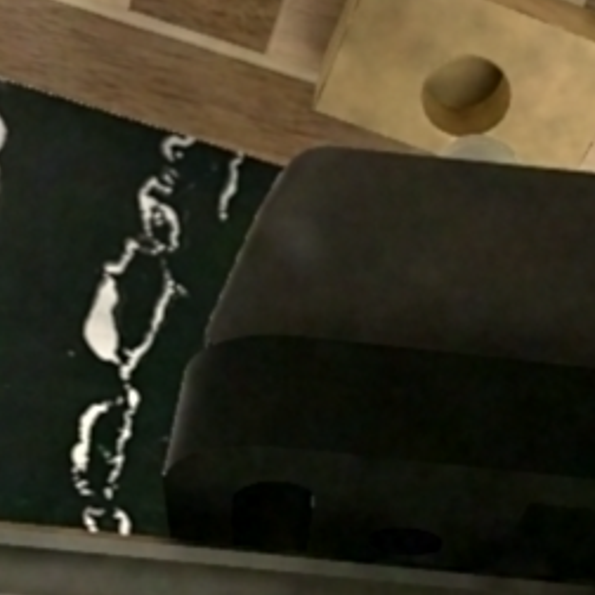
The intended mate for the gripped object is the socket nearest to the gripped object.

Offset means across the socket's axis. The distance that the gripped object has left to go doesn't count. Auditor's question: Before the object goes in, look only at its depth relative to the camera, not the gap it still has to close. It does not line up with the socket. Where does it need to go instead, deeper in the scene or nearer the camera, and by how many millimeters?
Nearer the camera, 1.8 mm

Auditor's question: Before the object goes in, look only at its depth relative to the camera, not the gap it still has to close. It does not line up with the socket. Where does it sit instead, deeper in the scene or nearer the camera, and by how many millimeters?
Deeper in the scene, 1.8 mm

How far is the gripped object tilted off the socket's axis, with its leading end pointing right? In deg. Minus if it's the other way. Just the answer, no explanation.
-1

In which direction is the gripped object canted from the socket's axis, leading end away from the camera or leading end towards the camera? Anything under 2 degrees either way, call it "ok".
away

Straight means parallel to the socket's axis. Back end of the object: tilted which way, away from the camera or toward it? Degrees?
Toward the camera, 7°

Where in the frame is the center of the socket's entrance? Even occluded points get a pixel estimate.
(466, 96)

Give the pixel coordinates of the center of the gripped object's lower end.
(477, 177)

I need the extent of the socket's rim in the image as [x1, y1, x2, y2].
[421, 54, 511, 137]

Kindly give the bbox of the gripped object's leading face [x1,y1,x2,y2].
[430, 133, 523, 220]

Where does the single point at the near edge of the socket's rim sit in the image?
(459, 55)

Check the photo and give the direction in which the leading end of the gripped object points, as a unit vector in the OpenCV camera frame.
[-0.01, -0.31, 0.95]

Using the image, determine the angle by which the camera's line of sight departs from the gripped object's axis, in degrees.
22

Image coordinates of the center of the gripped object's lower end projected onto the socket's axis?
(477, 168)

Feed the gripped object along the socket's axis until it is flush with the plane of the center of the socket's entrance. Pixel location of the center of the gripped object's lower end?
(465, 105)
